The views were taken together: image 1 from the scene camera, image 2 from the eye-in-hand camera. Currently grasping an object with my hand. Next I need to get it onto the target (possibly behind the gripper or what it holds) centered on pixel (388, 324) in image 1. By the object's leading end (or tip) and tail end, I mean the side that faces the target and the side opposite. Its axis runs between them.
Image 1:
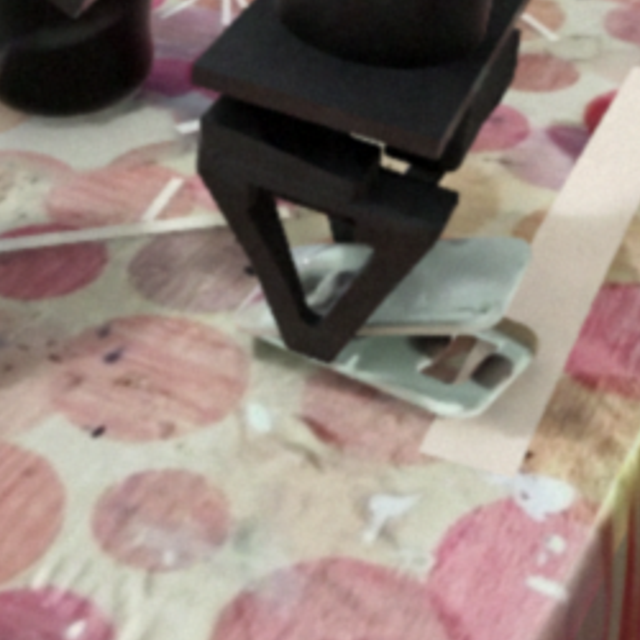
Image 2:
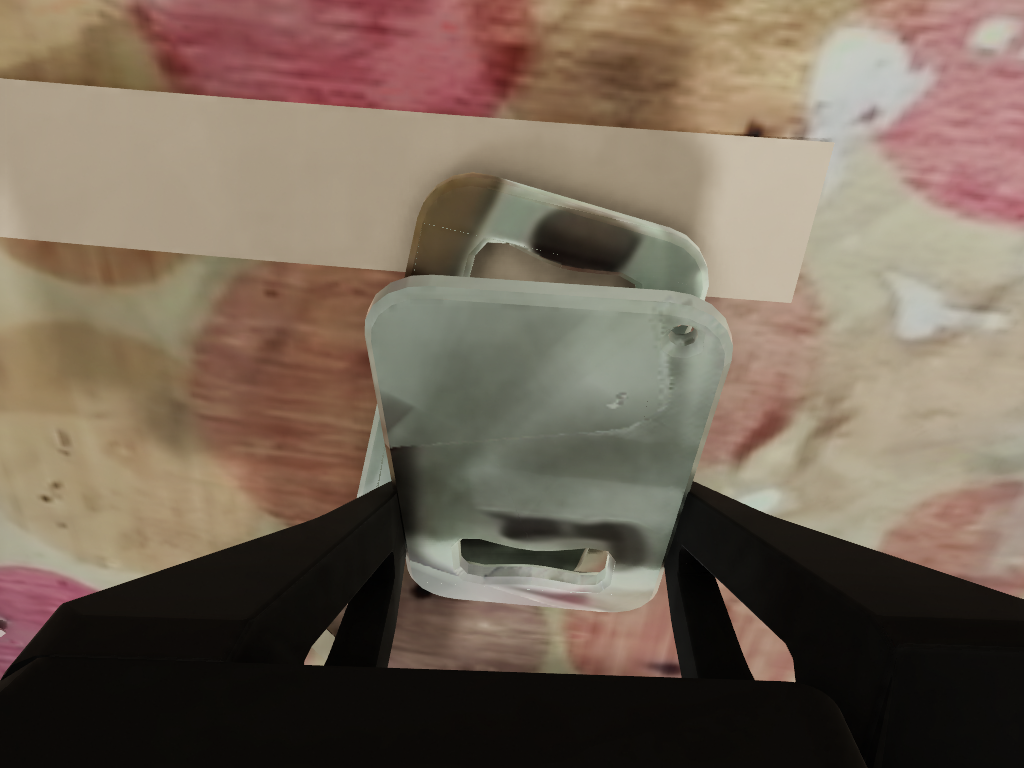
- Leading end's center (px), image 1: (383, 292)
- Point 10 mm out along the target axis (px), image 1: (389, 296)
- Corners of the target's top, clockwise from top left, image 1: (229, 316), (320, 245), (551, 332), (470, 419)
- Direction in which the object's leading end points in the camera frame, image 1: [0.27, 0.93, 0.26]
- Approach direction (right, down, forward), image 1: [0.03, 0.92, 0.40]
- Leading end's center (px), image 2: (538, 470)
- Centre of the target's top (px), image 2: (512, 417)
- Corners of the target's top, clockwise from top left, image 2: (426, 161), (731, 248), (572, 598), (347, 543)
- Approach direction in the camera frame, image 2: [0.07, -0.53, 0.84]
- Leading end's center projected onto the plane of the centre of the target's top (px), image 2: (542, 419)
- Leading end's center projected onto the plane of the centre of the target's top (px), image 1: (382, 334)

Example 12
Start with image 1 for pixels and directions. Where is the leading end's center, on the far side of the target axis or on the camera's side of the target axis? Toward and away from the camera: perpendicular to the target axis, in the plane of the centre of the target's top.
Camera's side

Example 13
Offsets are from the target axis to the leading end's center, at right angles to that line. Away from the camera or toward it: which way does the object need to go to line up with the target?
away

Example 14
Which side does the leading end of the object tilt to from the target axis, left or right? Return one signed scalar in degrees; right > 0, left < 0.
+15

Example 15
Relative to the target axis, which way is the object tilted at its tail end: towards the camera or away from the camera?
Away

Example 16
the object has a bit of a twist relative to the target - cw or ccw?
ccw

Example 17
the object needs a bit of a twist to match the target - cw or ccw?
cw
